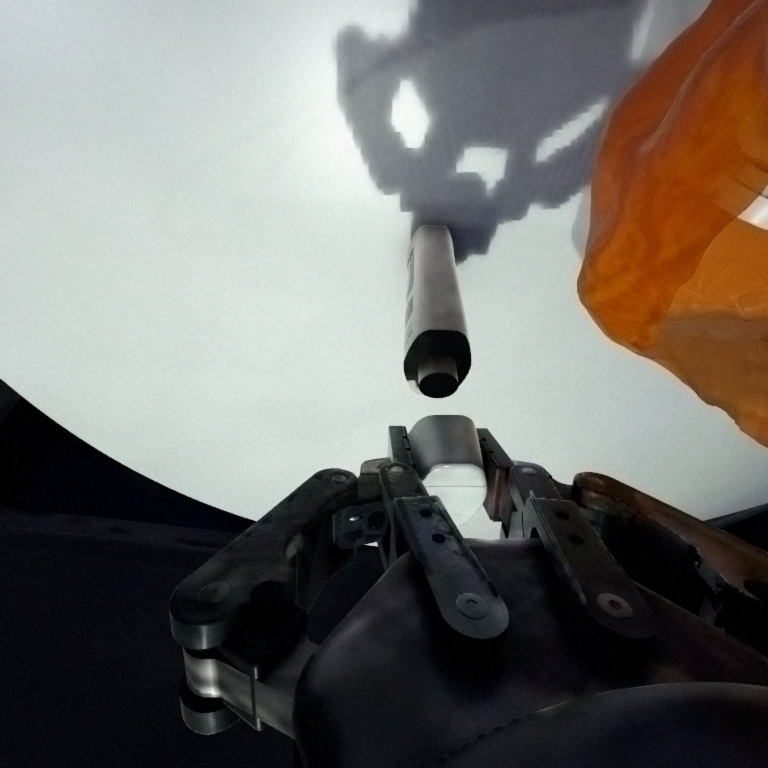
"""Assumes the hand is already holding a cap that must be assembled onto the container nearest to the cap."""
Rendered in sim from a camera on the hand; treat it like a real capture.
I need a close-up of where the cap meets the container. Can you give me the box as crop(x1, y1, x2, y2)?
crop(390, 330, 590, 530)
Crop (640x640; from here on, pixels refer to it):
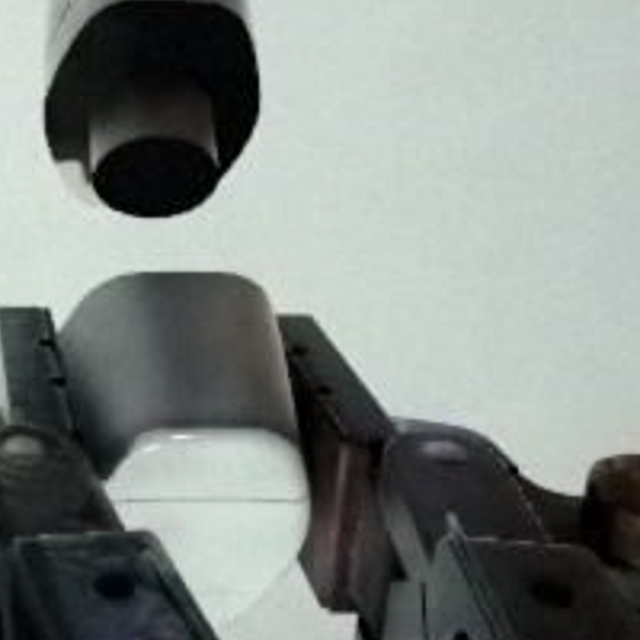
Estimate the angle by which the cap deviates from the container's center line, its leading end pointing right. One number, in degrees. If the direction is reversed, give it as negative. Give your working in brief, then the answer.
Leading end at [158, 387]
20 mm back along its center line: [180, 524]
If it were straight, that would be at [167, 532]
The difference has a component of 12.8 px right
At about 8.47 px/mm, that's 12.8 / 8.47 = 1.5 mm
Its tail end leans asin(1.5 / 20) = 4° that way, so its leading end points left
Final answer: -4
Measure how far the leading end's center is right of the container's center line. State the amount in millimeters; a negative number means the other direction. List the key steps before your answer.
Leading end at [158, 387], container at [155, 179]
Gap along the axis ≈ 30.6 mm
Pushed straight on, it lands at [145, 205]
Its miss has a component of 11.3 px left
Scale that way ≈ 6.97 px/mm
Offset = 11.3 / 6.97 = 1.6 mm
Final answer: -1.6
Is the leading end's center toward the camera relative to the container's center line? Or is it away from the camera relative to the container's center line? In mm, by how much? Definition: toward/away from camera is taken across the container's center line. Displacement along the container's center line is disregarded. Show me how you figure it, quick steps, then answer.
Leading end at [158, 387], container at [155, 179]
Gap along the axis ≈ 30.6 mm
Pushed straight on, it lands at [145, 205]
Its miss has a component of 25.2 px away from the camera
Scale that way ≈ 4.41 px/mm
Offset = 25.2 / 4.41 = 5.7 mm
Final answer: away, 5.7 mm
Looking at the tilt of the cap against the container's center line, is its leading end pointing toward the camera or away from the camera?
away
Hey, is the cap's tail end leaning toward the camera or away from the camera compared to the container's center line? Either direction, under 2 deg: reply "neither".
toward
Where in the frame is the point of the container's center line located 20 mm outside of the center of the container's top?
[163, 294]
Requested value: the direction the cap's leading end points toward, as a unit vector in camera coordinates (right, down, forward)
[-0.03, -0.69, 0.72]
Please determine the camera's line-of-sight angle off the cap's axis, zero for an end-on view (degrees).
54 deg
